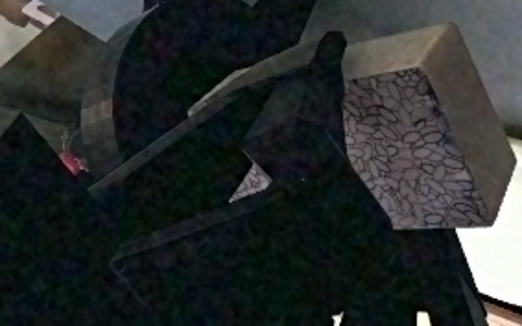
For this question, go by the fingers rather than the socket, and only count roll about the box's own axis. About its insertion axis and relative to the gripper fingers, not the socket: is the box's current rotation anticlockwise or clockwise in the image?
clockwise
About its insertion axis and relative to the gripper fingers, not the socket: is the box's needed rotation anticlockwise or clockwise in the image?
anticlockwise
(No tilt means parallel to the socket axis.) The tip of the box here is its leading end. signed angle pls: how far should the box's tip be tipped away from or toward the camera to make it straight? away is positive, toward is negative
+6°
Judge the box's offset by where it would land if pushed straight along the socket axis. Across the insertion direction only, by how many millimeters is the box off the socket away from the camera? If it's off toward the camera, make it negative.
-4.8 mm
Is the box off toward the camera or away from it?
toward
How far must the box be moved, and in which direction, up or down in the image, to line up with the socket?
13.1 mm up
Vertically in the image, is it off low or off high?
Low
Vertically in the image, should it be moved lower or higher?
Higher
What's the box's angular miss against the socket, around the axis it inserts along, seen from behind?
14 degrees clockwise
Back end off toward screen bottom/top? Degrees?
Toward screen bottom, 4°
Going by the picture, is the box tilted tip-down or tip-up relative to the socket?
tip-up
